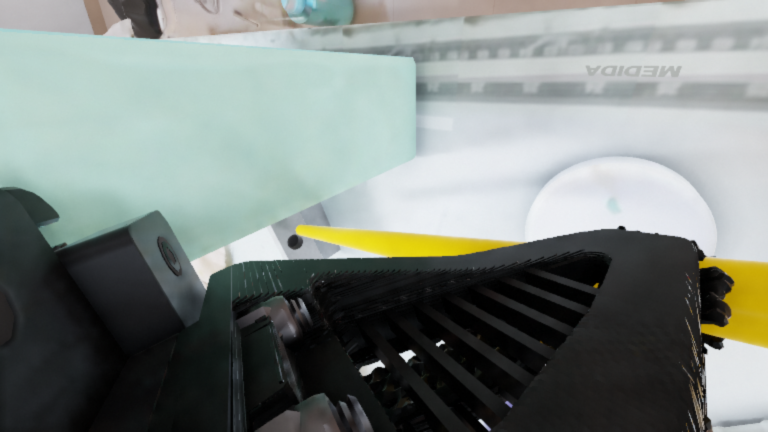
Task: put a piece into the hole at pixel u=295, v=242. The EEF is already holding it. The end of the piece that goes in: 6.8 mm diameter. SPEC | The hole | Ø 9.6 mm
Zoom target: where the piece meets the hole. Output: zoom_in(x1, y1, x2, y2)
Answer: zoom_in(240, 180, 340, 280)
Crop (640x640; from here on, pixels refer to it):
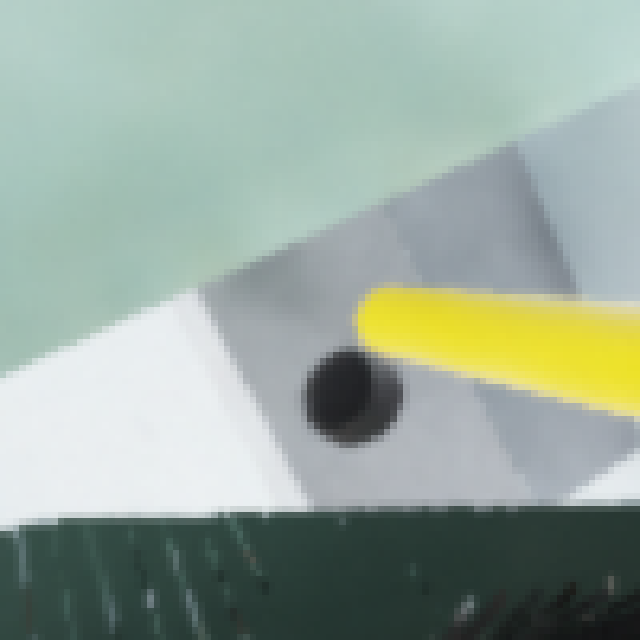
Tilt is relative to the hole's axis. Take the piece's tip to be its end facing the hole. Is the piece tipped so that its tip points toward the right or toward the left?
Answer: Its tip points toward the left.
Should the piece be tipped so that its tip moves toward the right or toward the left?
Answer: Its tip should move toward the right.
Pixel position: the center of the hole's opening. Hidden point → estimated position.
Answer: (353, 397)
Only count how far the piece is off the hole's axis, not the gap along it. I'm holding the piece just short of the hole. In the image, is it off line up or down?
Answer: up
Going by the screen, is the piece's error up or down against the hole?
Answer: The error is up on the screen.
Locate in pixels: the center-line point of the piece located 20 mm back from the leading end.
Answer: (487, 336)
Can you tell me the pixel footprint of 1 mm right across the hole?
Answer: 10.4
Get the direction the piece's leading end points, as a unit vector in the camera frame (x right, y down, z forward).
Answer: [-0.61, -0.03, 0.79]
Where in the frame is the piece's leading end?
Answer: (389, 320)
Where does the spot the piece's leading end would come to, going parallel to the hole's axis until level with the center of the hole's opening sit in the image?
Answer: (355, 310)
